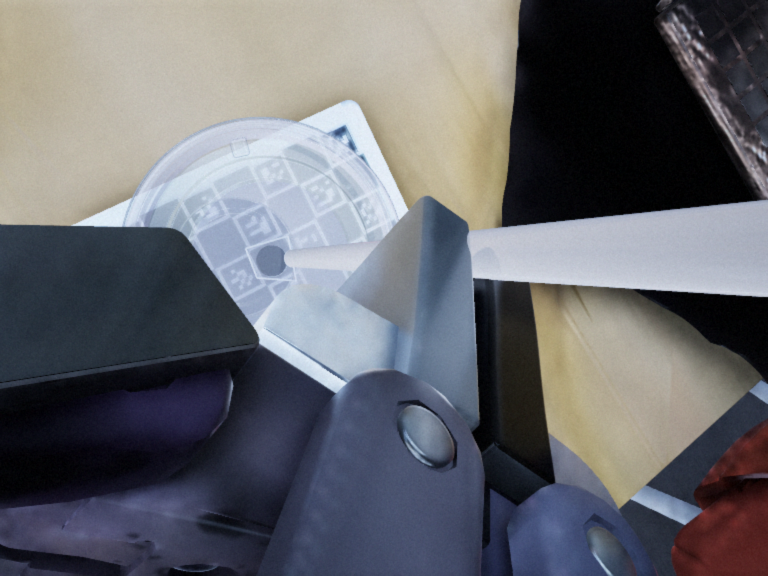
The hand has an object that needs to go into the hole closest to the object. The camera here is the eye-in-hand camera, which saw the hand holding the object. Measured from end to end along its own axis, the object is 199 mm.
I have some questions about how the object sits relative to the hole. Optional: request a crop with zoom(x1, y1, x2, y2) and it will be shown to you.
zoom(230, 220, 330, 320)
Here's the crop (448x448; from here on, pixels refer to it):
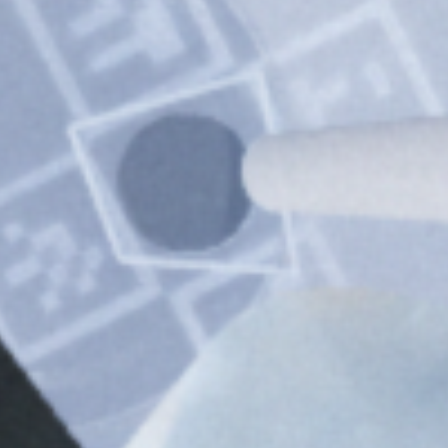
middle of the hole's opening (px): (207, 178)
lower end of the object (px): (283, 171)
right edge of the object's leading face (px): (324, 171)
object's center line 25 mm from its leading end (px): (341, 170)
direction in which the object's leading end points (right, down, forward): [-0.28, -0.04, 0.96]
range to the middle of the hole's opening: 24.3 cm
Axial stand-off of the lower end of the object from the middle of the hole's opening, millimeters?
Hard to tell when looking along the axis: probably 8 to 34 mm. A side view would help.
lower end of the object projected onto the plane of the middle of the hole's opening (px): (241, 170)
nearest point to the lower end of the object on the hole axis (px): (246, 180)
